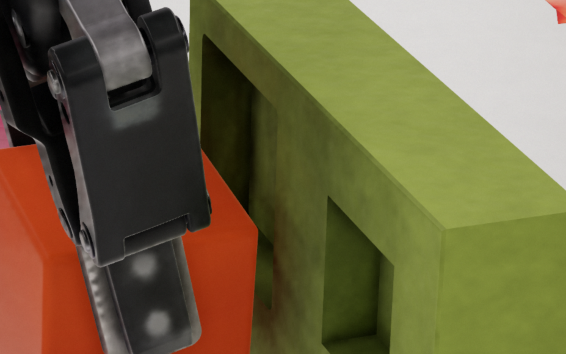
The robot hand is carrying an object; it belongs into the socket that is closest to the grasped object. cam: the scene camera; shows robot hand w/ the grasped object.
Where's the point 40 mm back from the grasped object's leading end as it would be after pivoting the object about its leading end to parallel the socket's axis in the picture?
(52, 287)

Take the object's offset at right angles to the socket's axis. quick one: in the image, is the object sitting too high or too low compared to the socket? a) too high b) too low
b

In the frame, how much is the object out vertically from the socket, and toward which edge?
21.5 mm, toward the bottom edge

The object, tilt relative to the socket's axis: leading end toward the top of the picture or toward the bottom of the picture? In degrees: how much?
up, 1°

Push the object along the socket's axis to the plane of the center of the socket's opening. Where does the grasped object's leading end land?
(252, 259)

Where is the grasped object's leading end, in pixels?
(216, 264)

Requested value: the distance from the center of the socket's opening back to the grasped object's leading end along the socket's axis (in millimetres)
8.9 mm

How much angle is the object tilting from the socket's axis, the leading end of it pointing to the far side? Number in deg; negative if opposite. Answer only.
0

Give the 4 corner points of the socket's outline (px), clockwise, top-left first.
(202, 31), (278, 110), (271, 313), (198, 223)

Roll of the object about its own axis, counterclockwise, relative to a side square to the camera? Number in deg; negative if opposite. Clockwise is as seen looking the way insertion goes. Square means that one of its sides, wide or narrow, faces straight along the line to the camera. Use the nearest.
-34

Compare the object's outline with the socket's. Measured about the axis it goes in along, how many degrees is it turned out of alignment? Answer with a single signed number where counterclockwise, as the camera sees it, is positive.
-6 degrees

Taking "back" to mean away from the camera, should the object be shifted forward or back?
back
